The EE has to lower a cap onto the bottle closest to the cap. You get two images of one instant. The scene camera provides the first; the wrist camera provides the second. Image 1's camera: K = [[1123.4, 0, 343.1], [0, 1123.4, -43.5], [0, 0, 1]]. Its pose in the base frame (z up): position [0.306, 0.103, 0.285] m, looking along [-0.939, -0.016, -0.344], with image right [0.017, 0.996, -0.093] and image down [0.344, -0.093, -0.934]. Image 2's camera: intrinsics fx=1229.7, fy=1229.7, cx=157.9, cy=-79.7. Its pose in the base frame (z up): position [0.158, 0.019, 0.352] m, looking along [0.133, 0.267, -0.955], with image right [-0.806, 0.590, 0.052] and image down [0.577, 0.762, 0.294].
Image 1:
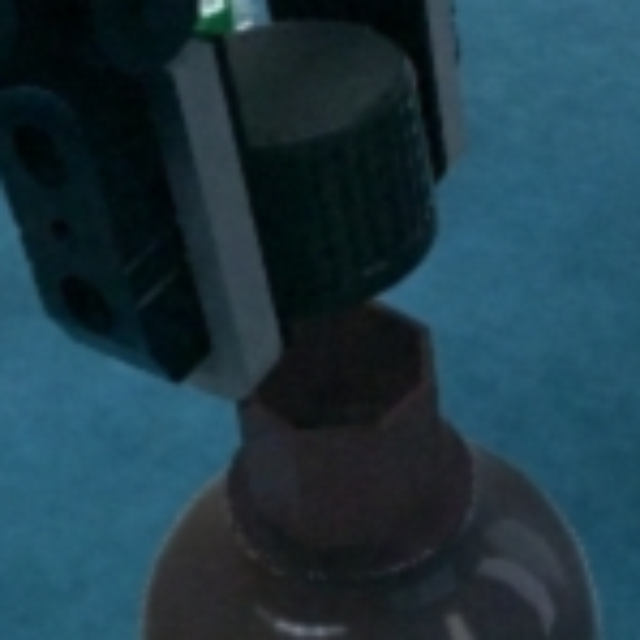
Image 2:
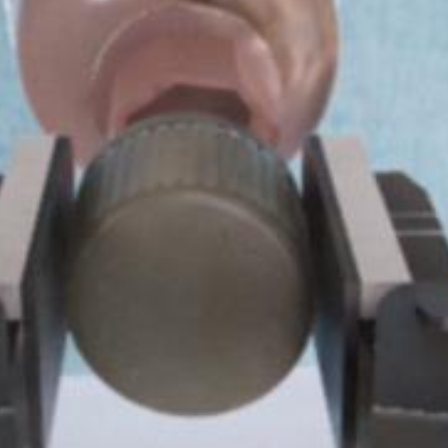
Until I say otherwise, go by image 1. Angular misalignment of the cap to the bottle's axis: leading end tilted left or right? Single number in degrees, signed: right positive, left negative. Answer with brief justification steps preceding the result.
Leading end at (303, 230)
10 mm back along its center line: (287, 154)
If it were straight, that would be at (293, 152)
The difference has a component of 6.6 px left
At about 9.18 px/mm, that's 6.6 / 9.18 = 0.7 mm
Its rear end leans asin(0.7 / 10) = 4° that way, so its leading end points right
Final answer: +4
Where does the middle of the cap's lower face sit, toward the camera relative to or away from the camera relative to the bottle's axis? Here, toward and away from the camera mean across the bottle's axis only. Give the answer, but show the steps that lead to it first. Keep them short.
Image 1: leading end at (303, 230), bottle at (334, 361)
Image 2: leading end at (189, 222), bottle at (194, 152)
Let g be the gap along the axis, d the offset away from image 1's camera, and s the offset to the right in image 1
s ≈ -1.8 mm
In image 1 it looks 14.3 mm out along the axis: 0.77 g + 0.64 d + 0.01 s = 14.3
In image 2 it looks 8.6 mm out along the axis: 0.47 g - 0.46 d + 0.75 s = 8.6
Solving: g = 19.8 mm, d = -1.4 mm
Final answer: Toward
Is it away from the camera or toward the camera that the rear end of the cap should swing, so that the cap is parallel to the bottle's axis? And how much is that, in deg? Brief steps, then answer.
Leading end at (303, 230)
10 mm back along its center line: (287, 154)
If it were straight, that would be at (293, 152)
The difference has a component of 1.6 px toward the camera
At about 4.6 px/mm, that's 1.6 / 4.6 = 0.3 mm
Its rear end leans asin(0.3 / 10) = 2° that way, so its leading end points away from the camera
Final answer: 2° away
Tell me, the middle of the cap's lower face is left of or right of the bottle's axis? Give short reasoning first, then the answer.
Leading end at (303, 230), bottle at (334, 361)
Gap along the axis ≈ 19.7 mm
Pushed straight on, it lands at (320, 371)
Its miss has a component of 15.4 px left
Scale that way ≈ 8.42 px/mm
Offset = 15.4 / 8.42 = 1.8 mm
Final answer: Left
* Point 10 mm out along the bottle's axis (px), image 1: (326, 292)
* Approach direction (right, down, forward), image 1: [0.09, 0.93, 0.34]
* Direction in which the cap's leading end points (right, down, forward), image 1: [0.16, 0.91, 0.38]
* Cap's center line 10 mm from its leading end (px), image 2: (189, 263)
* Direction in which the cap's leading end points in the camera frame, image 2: [0.02, -0.26, 0.96]
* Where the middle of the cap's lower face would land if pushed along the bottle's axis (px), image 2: (178, 149)
